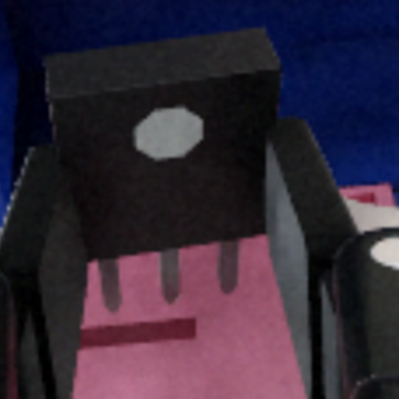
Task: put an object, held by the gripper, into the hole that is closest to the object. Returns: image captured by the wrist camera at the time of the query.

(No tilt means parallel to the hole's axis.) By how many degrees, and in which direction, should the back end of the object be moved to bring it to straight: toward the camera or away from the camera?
11°, toward the camera
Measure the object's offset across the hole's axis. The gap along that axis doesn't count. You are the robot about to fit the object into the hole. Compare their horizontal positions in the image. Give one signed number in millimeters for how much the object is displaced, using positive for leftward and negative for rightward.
-7.7 mm
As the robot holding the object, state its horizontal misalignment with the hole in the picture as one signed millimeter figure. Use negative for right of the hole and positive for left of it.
-7.7 mm
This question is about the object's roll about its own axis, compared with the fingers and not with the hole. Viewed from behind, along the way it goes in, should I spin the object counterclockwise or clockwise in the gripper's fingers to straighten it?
clockwise
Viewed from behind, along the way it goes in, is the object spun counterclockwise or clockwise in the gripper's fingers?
counterclockwise
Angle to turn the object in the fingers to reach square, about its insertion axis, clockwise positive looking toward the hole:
+7°
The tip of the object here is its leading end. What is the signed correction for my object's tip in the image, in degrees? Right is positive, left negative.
2°
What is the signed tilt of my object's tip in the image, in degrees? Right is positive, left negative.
-2°
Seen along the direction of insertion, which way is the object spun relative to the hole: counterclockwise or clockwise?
It's spun counterclockwise.
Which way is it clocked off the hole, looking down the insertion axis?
Counterclockwise
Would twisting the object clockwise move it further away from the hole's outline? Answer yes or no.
No
